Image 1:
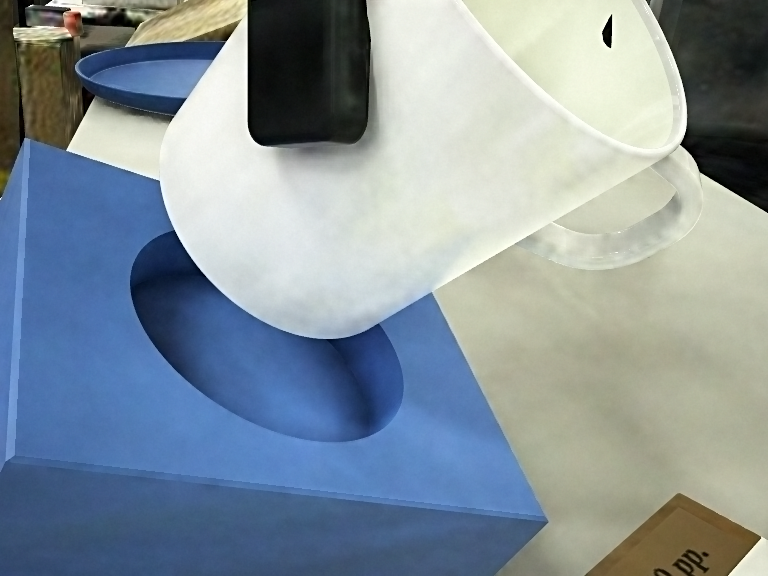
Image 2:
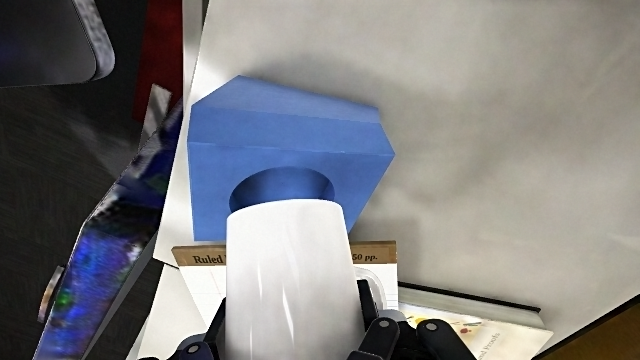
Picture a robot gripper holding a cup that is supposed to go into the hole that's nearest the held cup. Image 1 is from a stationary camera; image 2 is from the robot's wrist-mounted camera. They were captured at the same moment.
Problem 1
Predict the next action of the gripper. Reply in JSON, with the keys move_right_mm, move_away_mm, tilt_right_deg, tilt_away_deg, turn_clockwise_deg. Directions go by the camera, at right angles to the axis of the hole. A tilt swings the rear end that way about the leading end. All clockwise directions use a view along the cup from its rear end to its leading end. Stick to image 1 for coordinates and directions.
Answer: {"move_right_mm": 11.0, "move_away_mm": -11.5, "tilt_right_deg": -12, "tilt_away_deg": 17, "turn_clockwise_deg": 0}
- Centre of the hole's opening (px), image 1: (276, 324)
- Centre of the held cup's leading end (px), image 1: (290, 211)
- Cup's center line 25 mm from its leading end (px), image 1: (355, 151)
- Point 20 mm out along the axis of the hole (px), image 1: (317, 260)
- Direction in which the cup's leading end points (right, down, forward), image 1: [-0.62, 0.44, 0.65]
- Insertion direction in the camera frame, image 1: [-0.52, 0.73, 0.45]
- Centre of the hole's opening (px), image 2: (283, 202)
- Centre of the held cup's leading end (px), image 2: (285, 214)
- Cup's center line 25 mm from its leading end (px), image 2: (289, 258)
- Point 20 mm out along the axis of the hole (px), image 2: (287, 227)
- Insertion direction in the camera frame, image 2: [-0.19, -0.75, 0.63]
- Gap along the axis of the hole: 2.1 cm
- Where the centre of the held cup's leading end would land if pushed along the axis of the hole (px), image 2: (281, 187)
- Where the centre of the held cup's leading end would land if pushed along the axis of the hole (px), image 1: (250, 277)
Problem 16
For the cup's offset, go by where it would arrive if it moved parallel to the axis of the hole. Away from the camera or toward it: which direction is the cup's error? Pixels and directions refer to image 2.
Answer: Toward the camera.
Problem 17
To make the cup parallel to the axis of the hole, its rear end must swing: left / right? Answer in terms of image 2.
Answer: Right
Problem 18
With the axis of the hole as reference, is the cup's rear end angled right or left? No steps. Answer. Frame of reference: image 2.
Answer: Left
